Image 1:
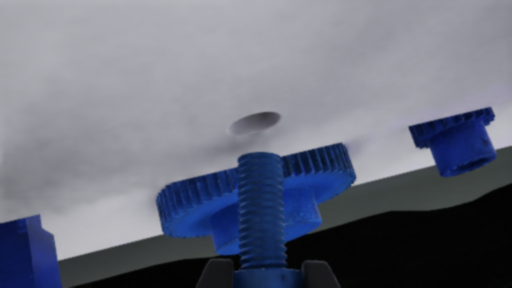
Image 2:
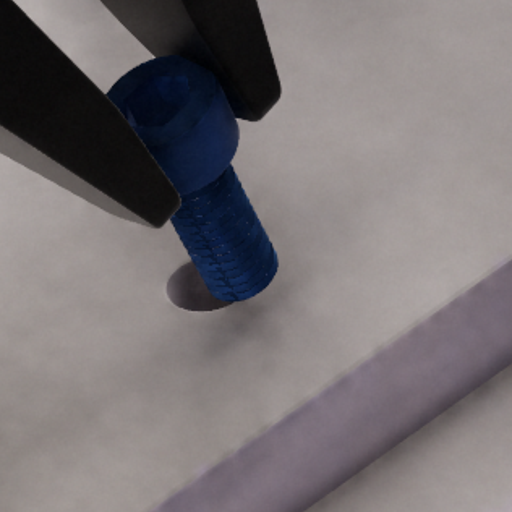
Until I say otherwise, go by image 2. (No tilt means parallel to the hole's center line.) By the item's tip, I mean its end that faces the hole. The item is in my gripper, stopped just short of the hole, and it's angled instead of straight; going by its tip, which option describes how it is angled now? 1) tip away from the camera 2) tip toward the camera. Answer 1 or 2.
1
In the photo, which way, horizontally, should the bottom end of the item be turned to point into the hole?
Left
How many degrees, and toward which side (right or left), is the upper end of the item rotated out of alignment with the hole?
11° to the left
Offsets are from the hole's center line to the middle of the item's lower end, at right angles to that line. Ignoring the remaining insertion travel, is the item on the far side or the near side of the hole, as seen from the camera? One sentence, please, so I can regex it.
It is on the near side.
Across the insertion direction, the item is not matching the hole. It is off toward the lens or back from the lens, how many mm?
Toward the lens, 5.0 mm.
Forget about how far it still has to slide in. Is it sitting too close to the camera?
Yes
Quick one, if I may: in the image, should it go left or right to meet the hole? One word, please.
left
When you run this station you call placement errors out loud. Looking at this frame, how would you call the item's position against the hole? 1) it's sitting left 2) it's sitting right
2
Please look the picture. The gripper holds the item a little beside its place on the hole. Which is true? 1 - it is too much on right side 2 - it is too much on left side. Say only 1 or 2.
1
